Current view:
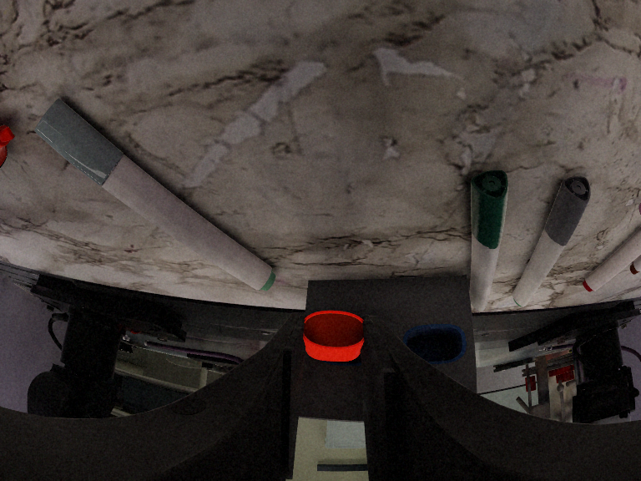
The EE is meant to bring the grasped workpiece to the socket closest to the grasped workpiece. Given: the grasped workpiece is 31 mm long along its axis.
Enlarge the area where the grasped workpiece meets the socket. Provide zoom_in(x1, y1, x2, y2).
zoom_in(270, 290, 410, 430)
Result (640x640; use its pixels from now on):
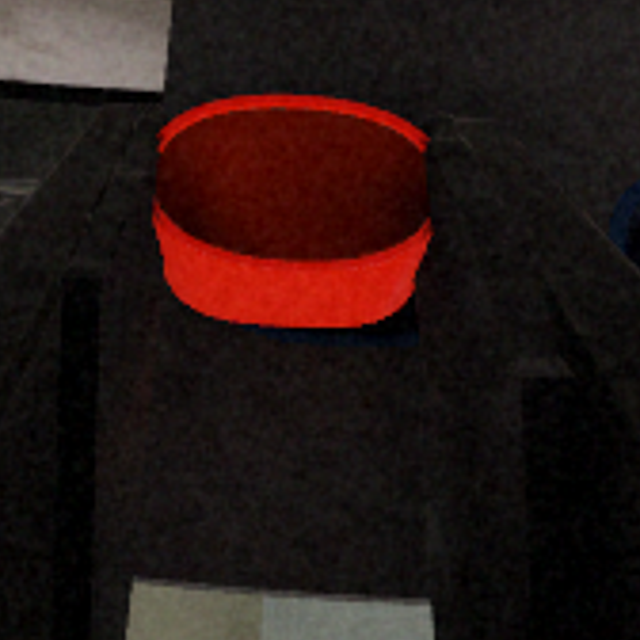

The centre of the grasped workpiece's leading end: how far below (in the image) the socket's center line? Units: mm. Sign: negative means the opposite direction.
-0.4

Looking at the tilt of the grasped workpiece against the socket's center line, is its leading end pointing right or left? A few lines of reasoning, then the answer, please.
Leading end at (291, 249)
30 mm back along its center line: (294, 183)
If it were straight, that would be at (231, 184)
The difference has a component of 62.8 px right
At about 11.88 px/mm, that's 62.8 / 11.88 = 5.3 mm
Its back end leans asin(5.3 / 30) = 10° that way, so its leading end points left
Answer: Left
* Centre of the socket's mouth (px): (354, 255)
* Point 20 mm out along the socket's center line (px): (327, 217)

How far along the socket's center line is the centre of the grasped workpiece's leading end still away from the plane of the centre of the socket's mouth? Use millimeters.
Hard to tell when looking along the axis: roughly 0 to 14 mm. A side view would help.
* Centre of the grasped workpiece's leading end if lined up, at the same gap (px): (350, 249)
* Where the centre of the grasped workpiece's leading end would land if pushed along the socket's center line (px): (296, 255)
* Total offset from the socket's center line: 6.2 mm
